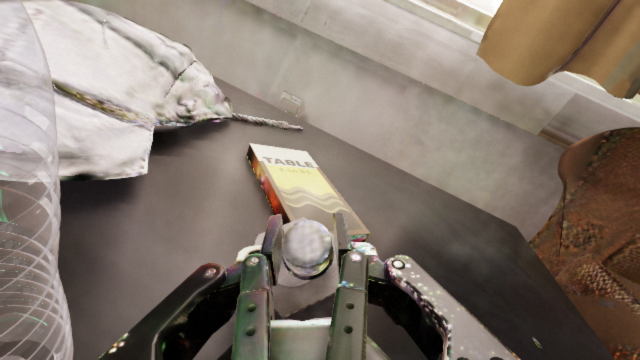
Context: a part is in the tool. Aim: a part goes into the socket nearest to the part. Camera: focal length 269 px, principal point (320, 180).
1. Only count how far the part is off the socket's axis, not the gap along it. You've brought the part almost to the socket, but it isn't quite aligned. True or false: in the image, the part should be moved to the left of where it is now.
True
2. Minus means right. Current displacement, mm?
-9.3 mm
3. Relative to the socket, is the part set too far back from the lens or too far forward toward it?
Too far forward toward the lens, 3.8 mm.
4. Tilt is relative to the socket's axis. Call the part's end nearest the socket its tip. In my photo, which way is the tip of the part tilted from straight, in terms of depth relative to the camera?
Away from the camera
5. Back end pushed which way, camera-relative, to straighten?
Away from the camera.
